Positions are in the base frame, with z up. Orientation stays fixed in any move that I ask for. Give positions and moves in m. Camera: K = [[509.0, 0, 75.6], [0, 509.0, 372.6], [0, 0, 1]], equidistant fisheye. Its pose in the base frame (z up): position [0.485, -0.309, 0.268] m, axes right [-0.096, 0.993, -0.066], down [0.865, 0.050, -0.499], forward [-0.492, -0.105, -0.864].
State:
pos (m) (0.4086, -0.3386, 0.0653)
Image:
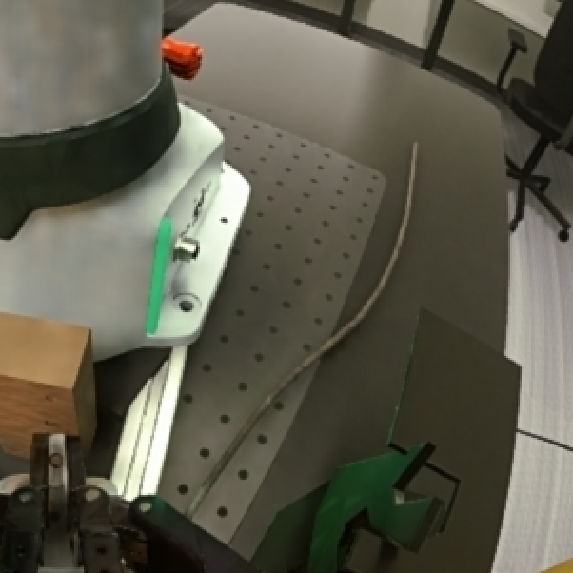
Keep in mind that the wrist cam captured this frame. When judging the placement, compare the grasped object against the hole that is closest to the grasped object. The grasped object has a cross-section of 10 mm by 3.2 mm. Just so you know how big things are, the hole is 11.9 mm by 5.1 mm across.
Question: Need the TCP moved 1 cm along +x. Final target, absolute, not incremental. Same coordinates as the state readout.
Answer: (0.4186, -0.3386, 0.0653)
